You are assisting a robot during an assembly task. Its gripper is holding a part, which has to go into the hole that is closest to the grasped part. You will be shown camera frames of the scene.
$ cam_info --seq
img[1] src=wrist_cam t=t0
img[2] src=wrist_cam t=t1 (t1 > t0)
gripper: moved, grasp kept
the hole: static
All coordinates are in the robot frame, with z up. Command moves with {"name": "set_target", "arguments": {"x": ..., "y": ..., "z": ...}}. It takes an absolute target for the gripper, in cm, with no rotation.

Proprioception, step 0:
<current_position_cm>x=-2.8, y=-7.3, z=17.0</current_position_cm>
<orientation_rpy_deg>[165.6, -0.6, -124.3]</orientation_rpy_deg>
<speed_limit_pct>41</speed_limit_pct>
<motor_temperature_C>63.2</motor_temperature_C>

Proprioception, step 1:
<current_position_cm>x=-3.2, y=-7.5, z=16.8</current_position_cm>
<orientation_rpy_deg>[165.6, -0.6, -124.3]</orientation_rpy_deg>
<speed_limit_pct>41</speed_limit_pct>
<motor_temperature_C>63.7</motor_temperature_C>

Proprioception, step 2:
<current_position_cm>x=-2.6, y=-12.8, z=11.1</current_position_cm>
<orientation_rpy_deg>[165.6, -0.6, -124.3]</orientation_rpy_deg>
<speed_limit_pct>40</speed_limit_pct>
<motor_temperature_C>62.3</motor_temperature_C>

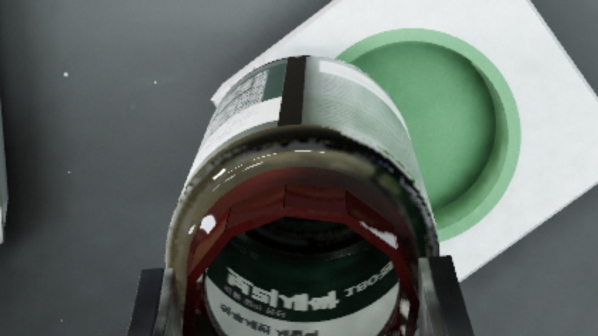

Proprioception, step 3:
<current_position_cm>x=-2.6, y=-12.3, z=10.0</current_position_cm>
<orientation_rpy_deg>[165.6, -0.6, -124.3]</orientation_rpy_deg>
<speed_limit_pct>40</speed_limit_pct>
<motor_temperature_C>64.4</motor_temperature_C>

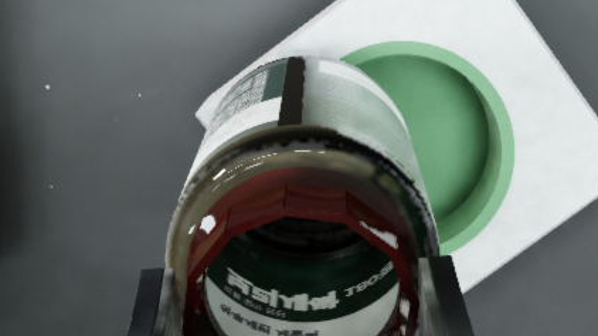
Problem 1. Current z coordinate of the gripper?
10.0 cm
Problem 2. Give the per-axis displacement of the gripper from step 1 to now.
x=0.6, y=-4.8, z=-6.8
